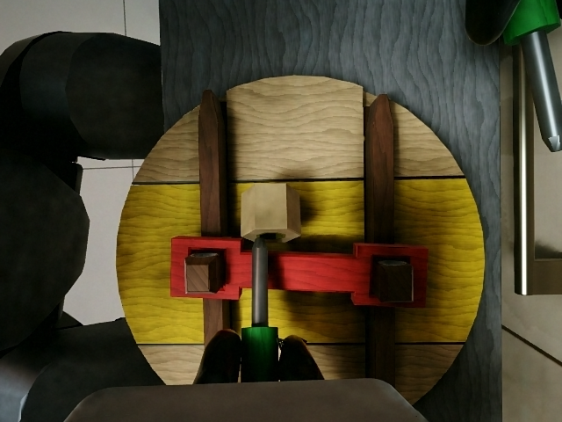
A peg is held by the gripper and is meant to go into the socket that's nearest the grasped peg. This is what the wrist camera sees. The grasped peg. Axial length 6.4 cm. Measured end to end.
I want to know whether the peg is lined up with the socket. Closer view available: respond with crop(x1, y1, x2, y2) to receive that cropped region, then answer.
crop(200, 200, 310, 310)
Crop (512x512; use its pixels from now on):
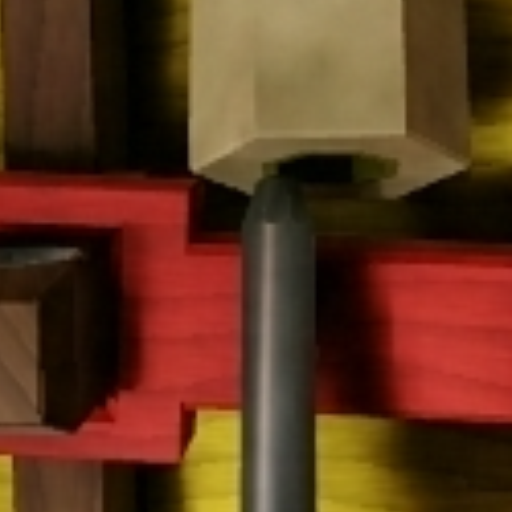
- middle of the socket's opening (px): [330, 169]
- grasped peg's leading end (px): [278, 180]
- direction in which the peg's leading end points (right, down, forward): [-0.02, -0.94, 0.34]
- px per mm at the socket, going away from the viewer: 2.7
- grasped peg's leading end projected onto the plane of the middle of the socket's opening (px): [277, 163]
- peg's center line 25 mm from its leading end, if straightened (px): [280, 441]
